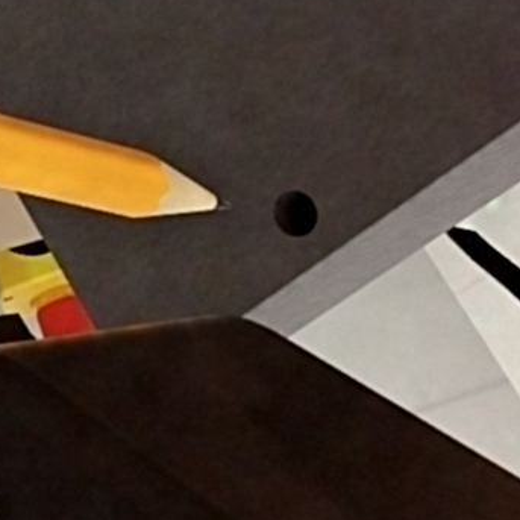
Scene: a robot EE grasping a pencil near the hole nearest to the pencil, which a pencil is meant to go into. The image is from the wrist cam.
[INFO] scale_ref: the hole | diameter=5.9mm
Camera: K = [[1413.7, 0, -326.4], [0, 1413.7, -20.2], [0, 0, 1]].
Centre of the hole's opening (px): (295, 213)
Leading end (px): (232, 207)
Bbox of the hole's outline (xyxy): [273, 190, 317, 236]
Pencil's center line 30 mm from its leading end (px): (52, 163)
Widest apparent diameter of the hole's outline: 48 px
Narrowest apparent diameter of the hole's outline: 42 px
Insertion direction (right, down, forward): [0.79, 0.06, 0.61]
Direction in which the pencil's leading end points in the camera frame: [0.84, 0.24, 0.49]
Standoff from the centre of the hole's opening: 21.1 mm
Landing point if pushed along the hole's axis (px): (323, 201)
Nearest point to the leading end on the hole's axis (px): (202, 219)

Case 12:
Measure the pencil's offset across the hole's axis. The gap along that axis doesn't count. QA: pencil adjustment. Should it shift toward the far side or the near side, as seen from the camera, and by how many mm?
Far side, 4.1 mm

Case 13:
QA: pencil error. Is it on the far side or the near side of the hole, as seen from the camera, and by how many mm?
Near side, 4.1 mm

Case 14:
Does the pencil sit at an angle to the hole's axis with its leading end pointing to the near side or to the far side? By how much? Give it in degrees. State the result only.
Near side, 5 degrees

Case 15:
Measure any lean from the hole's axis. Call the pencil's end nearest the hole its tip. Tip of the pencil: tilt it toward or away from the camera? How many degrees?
Away, 5°

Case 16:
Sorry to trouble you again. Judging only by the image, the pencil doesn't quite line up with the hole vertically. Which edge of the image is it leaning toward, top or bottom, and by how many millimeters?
Top, 1.3 mm

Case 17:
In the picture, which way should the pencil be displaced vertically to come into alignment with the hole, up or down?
Down

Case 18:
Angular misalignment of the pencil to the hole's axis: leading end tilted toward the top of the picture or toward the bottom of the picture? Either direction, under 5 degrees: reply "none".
Down

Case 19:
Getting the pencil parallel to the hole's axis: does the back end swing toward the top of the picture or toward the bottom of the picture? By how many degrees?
Down, 11 degrees
